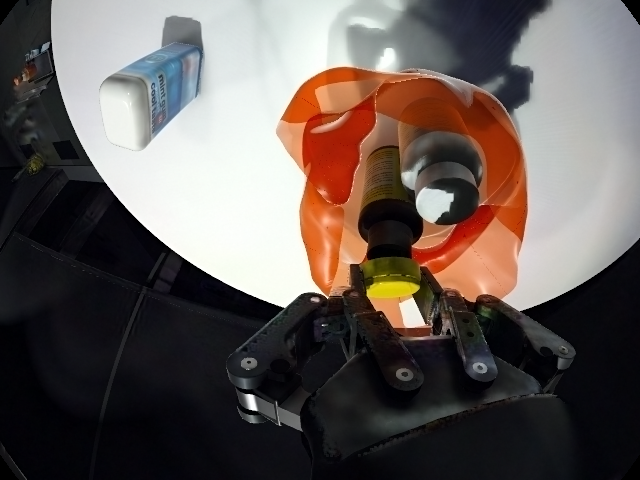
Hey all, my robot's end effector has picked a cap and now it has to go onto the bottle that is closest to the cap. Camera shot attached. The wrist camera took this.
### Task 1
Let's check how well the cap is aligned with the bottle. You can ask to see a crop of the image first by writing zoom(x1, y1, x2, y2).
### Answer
zoom(340, 210, 440, 310)
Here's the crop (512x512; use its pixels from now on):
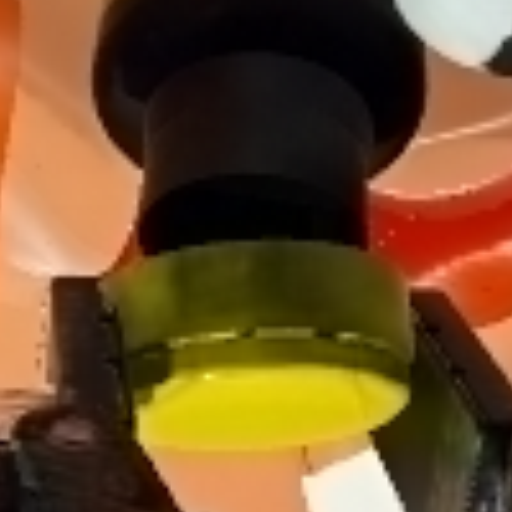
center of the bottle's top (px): [252, 244]
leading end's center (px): [249, 298]
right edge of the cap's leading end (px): [406, 290]
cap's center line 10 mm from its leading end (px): [252, 376]
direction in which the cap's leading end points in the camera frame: [0.05, -0.90, 0.43]
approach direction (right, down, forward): [0.19, -0.79, 0.59]
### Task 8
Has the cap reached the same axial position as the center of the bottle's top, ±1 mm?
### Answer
no
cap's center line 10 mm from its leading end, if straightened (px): [244, 369]
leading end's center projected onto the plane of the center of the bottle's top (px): [253, 210]
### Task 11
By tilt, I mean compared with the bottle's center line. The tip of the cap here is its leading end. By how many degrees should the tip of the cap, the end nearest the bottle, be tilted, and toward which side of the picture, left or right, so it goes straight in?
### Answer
6.0° to the right
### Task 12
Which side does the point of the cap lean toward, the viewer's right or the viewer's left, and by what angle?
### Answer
The viewer's left, 6.0°
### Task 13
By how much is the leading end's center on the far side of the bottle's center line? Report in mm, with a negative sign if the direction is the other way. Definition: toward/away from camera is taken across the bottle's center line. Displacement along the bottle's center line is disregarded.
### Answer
-7.8
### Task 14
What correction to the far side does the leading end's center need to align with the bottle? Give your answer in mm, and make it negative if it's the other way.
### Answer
7.8
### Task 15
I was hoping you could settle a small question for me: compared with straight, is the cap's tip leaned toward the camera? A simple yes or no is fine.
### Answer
Yes
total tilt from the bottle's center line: 14.2°
